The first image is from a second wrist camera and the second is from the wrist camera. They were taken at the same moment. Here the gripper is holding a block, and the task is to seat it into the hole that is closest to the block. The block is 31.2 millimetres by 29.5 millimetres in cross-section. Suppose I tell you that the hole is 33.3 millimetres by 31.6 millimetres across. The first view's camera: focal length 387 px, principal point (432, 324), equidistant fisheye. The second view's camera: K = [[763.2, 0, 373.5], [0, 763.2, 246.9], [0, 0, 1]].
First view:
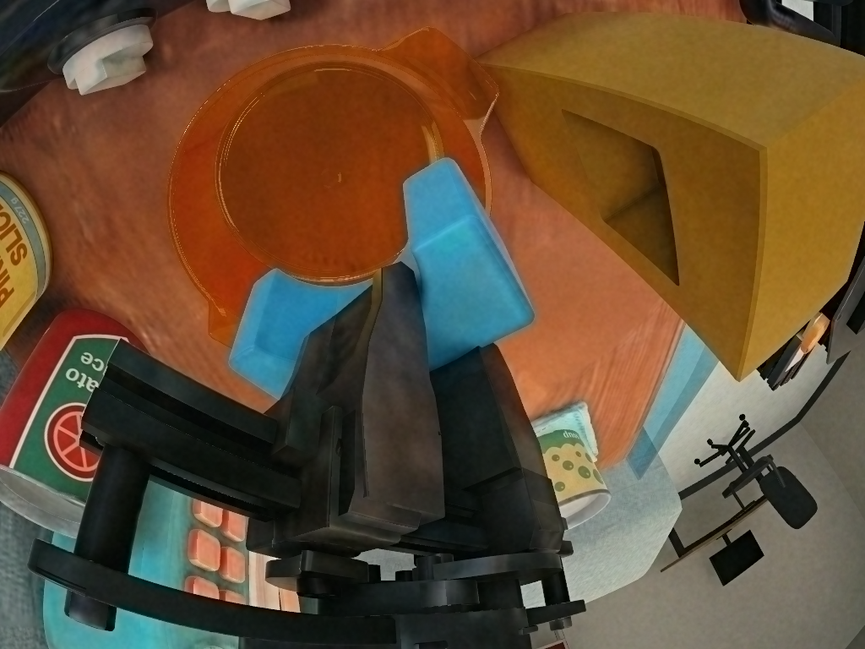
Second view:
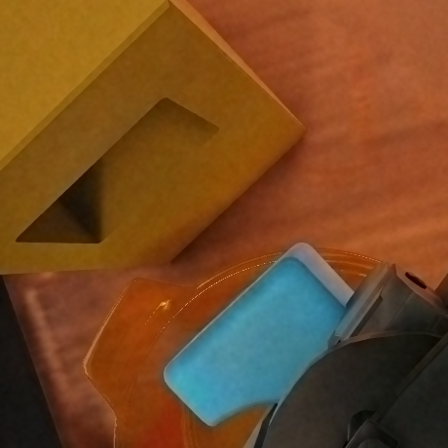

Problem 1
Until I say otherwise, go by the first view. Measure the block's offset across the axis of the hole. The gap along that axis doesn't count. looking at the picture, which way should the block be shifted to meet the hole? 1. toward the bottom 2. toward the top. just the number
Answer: 1
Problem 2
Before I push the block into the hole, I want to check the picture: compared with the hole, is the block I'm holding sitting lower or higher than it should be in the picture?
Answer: higher
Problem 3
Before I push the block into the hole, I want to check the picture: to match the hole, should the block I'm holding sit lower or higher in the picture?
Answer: lower
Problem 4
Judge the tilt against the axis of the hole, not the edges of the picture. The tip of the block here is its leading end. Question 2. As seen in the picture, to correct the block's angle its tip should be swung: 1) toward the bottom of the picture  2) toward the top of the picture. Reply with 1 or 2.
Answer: 2
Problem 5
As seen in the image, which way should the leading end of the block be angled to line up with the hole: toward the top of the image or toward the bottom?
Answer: top
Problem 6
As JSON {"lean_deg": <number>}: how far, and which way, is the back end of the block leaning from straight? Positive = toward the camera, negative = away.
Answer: {"lean_deg": -6}
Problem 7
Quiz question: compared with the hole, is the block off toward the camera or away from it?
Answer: Away from it
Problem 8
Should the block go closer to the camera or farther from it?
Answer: Closer
